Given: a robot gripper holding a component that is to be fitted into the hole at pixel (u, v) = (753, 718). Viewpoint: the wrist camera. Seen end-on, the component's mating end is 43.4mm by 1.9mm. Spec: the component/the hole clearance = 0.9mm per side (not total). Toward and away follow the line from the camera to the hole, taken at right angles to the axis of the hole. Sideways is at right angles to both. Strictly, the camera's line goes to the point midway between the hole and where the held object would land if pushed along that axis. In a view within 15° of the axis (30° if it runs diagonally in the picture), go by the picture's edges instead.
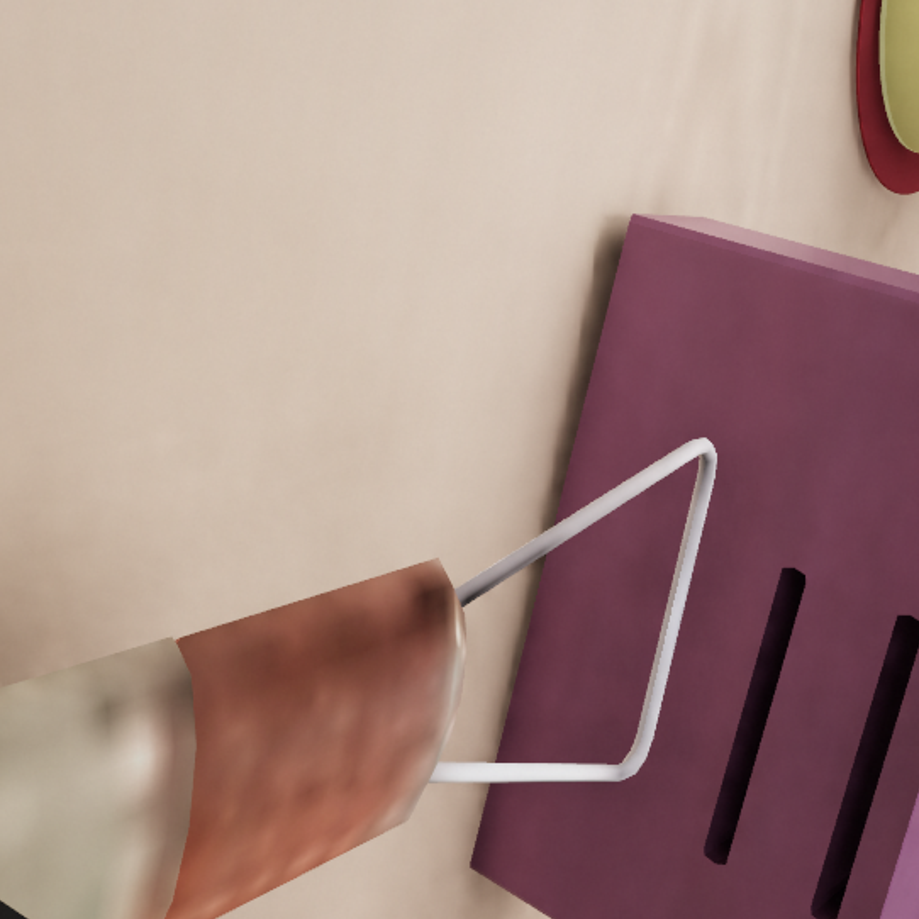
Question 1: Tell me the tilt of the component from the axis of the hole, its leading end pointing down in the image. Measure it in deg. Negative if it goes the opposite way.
-1
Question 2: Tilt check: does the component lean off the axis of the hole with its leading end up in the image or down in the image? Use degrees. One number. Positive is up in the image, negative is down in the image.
1
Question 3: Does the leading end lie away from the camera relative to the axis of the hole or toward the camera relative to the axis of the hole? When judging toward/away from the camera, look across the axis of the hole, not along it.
Toward
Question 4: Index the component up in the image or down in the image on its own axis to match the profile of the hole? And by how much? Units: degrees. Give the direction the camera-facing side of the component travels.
1° down
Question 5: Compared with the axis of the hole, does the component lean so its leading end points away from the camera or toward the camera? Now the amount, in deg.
3° toward
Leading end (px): (679, 605)
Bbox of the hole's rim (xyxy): [701, 563, 808, 869]
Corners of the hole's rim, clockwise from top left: (783, 563), (808, 573), (724, 869), (701, 856)
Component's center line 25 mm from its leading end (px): (567, 653)
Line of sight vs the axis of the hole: 28°
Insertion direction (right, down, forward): [0.65, -0.01, 0.76]
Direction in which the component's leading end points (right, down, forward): [0.67, -0.05, 0.74]
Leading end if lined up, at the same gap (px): (637, 783)
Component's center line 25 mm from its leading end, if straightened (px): (574, 645)
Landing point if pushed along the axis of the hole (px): (793, 561)
